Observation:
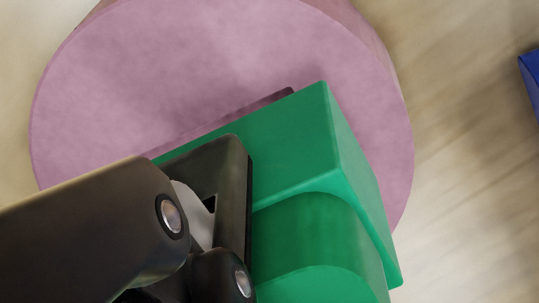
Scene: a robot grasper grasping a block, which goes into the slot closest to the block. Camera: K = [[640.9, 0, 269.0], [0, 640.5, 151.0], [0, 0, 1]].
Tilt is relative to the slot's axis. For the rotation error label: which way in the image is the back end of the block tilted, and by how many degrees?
Right, 3°
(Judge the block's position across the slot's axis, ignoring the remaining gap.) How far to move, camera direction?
16.0 mm away from the camera.
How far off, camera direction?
16.0 mm too close to the camera.
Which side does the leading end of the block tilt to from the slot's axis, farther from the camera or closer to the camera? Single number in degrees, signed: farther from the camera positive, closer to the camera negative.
1
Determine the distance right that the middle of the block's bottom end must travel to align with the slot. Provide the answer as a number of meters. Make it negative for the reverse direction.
-0.0049
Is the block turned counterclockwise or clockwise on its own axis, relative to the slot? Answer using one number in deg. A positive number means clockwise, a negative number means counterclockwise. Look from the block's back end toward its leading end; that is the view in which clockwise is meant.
0
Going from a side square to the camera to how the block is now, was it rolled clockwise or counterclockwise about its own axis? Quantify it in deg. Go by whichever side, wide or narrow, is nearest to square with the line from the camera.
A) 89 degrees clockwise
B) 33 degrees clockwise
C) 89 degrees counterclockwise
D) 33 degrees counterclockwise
D
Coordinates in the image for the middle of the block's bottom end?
(236, 182)
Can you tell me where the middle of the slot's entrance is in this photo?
(219, 172)
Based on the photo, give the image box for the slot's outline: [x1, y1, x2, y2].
[102, 85, 339, 246]
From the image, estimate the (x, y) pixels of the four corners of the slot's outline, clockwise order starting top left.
(102, 171), (290, 85), (339, 173), (159, 246)
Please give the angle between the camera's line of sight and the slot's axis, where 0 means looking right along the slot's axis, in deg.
34
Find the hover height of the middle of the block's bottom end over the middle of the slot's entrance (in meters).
0.0271
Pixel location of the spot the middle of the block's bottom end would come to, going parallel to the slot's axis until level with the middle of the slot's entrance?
(245, 129)
